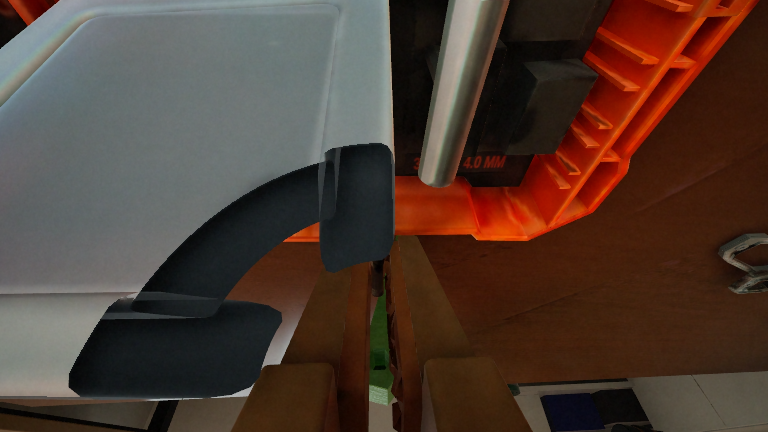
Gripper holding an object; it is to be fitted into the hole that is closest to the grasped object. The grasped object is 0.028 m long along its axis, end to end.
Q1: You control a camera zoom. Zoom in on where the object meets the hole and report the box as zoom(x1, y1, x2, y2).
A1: zoom(300, 220, 470, 390)
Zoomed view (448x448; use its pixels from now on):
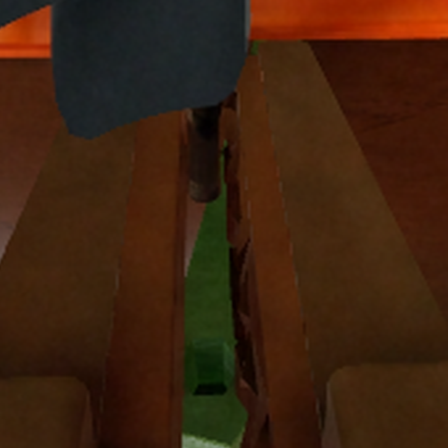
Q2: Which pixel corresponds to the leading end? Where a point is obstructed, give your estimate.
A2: [204, 194]
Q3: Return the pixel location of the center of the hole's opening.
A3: [208, 365]
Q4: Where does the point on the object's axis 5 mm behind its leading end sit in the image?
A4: [203, 146]
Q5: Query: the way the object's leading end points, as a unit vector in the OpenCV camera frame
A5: [0.01, 0.92, 0.40]
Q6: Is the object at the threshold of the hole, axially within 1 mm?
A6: No
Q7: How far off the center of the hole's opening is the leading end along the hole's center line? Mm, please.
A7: 19.2 mm
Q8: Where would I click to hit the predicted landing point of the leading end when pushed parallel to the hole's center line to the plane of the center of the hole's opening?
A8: [209, 278]
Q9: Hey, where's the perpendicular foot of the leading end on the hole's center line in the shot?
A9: [202, 295]
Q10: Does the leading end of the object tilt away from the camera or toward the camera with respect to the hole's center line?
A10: Toward
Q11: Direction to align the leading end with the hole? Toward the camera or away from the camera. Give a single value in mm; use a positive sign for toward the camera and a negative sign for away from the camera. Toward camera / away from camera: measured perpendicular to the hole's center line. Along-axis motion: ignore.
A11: +8.5
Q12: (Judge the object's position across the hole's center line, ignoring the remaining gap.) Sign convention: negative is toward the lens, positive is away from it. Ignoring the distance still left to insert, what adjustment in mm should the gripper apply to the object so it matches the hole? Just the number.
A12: -8.5
